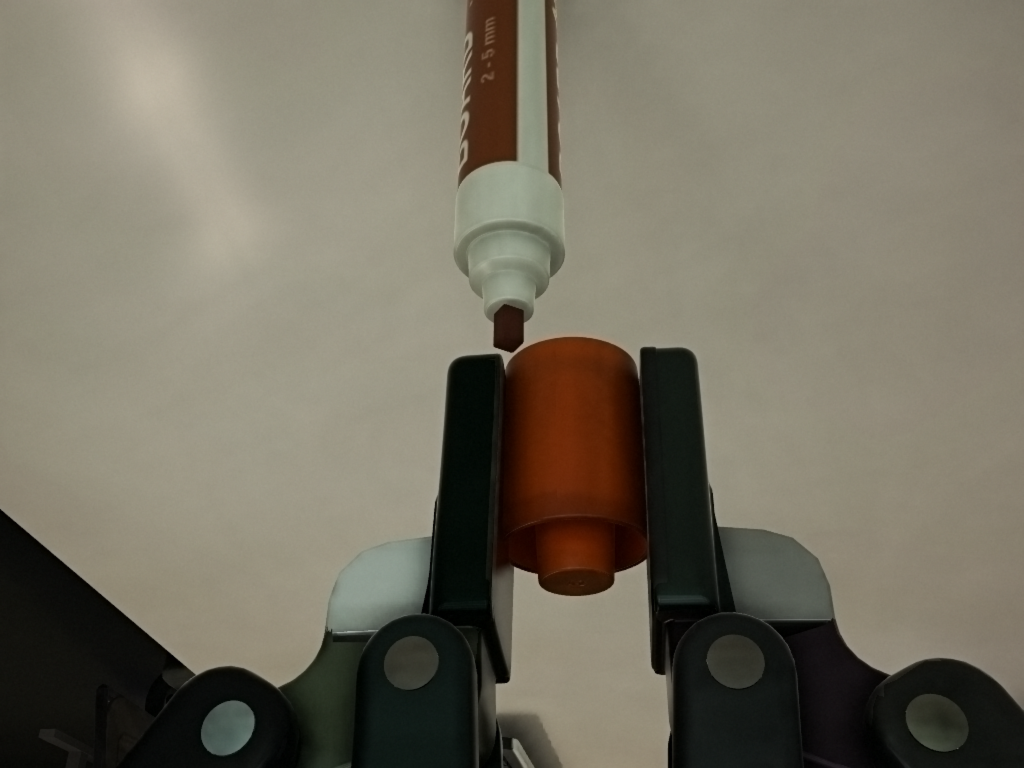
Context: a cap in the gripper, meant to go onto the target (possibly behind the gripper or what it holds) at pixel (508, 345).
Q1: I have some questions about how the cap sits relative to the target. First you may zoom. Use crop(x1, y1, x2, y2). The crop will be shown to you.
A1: crop(340, 160, 760, 580)
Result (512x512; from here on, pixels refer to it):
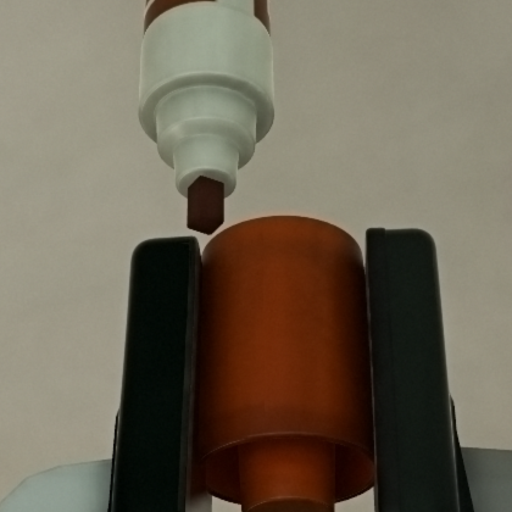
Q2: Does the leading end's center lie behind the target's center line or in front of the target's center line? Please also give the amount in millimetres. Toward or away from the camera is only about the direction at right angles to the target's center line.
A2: 9.1 mm in front
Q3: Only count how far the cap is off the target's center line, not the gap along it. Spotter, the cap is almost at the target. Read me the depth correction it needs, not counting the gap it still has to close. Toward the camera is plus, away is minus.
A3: -9.1 mm
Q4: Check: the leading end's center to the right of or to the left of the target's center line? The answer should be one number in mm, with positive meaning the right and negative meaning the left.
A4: 8.9
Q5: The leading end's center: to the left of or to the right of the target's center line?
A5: right
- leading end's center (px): (281, 259)
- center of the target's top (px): (205, 225)
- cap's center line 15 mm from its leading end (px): (284, 379)
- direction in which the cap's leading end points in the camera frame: [0.01, -0.85, 0.53]
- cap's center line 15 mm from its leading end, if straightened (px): (284, 379)
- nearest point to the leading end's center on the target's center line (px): (204, 301)
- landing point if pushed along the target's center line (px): (278, 181)
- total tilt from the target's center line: 0.1°
